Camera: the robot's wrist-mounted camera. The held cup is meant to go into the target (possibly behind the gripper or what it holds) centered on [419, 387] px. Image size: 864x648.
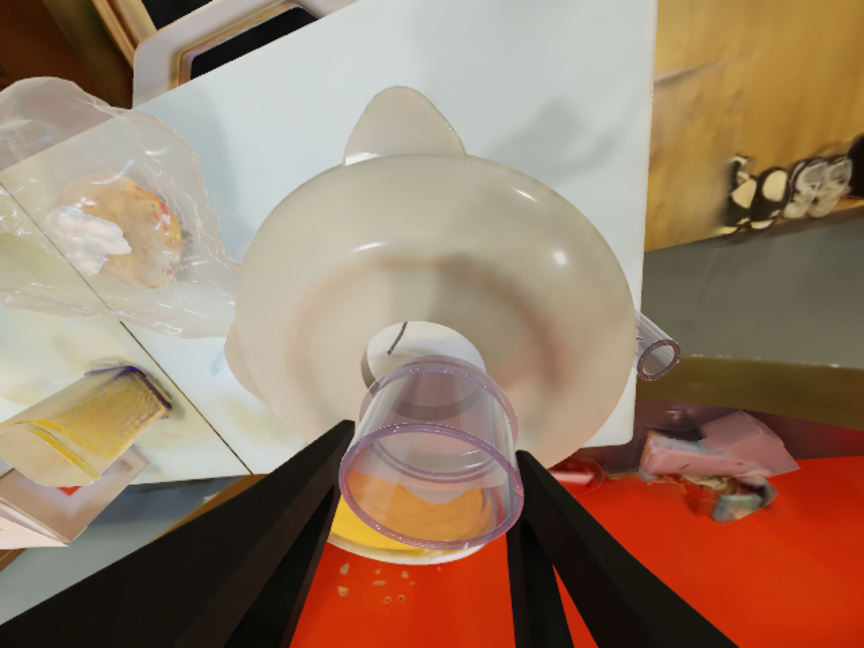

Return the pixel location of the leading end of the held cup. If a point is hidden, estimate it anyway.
[439, 408]
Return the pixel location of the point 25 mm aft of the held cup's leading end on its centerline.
[430, 480]
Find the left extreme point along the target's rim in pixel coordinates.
[287, 364]
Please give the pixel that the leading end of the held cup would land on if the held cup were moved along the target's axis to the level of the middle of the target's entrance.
[441, 393]
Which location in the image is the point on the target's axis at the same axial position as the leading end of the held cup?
[415, 403]
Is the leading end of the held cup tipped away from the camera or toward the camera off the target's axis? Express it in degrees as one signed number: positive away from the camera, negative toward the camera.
+4
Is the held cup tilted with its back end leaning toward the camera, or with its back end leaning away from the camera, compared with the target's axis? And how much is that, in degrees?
Toward, 4°
